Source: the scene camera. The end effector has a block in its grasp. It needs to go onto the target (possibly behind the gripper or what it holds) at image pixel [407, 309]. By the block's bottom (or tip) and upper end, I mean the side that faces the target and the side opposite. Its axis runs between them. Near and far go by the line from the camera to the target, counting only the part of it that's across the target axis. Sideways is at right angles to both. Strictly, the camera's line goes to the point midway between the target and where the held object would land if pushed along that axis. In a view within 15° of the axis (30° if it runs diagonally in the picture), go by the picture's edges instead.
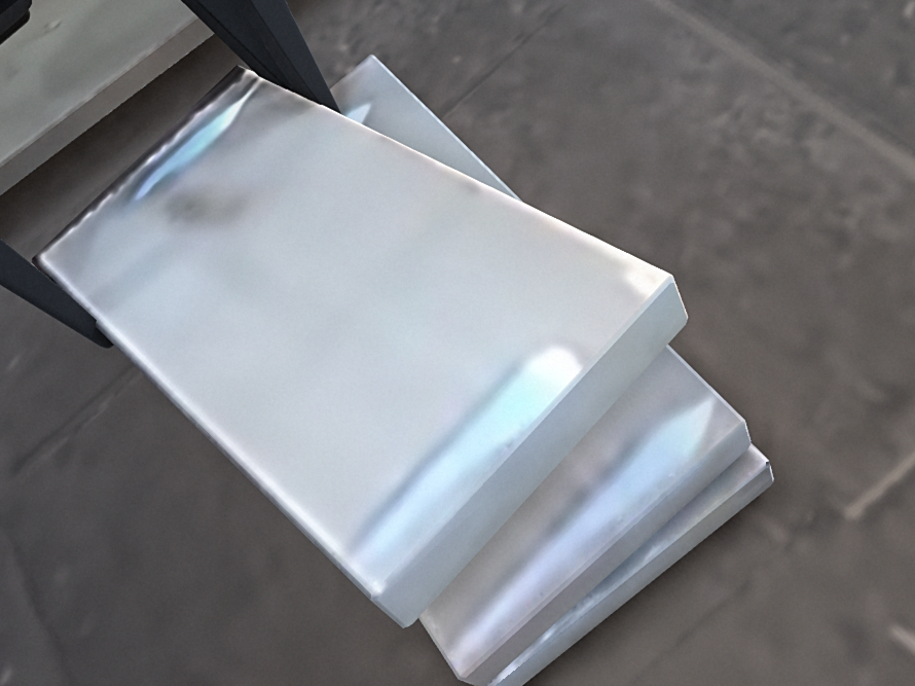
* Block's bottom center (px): [320, 301]
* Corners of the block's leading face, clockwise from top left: [61, 288], [265, 101], [691, 320], [415, 641]
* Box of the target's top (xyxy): [157, 51, 754, 681]
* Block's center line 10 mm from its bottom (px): [299, 275]
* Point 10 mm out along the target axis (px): [391, 290]
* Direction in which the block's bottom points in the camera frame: [0.36, 0.59, 0.72]
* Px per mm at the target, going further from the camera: 3.4
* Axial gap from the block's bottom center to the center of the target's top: 17 mm
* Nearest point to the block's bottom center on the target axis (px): [378, 276]
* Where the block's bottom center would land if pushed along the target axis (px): [351, 332]

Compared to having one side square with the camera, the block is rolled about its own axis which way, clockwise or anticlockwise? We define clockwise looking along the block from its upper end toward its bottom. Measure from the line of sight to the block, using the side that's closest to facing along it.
Anticlockwise

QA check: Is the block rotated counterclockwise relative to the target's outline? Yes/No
Yes

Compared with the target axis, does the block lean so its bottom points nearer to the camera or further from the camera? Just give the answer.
Nearer

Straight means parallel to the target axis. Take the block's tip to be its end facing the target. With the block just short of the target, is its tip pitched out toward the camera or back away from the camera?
Out toward the camera
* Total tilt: 11.1°
